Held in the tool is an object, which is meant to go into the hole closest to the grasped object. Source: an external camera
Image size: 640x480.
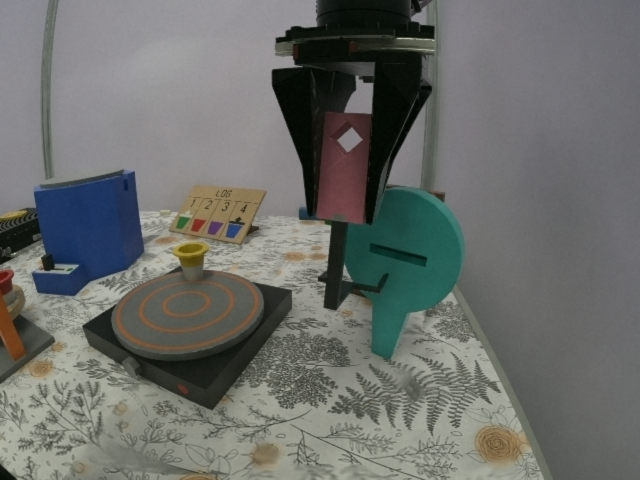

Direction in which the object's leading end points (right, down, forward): [0.35, -0.17, 0.92]
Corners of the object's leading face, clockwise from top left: [334, 263], [388, 273], [388, 277], [334, 267]
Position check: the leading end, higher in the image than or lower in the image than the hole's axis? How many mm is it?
Lower, 11.1 mm
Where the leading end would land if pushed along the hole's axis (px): [372, 261]
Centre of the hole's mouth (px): [397, 254]
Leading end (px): [361, 270]
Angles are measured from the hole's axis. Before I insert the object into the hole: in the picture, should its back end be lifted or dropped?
Dropped
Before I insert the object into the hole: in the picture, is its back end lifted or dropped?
Lifted
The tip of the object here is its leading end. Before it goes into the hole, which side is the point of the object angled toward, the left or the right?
It's angled toward the left.
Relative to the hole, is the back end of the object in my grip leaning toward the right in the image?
Yes
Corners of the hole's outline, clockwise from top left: [370, 242], [427, 257], [425, 267], [369, 252]
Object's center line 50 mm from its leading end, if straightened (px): [327, 295]
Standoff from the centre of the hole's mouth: 22.2 mm
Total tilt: 15 degrees
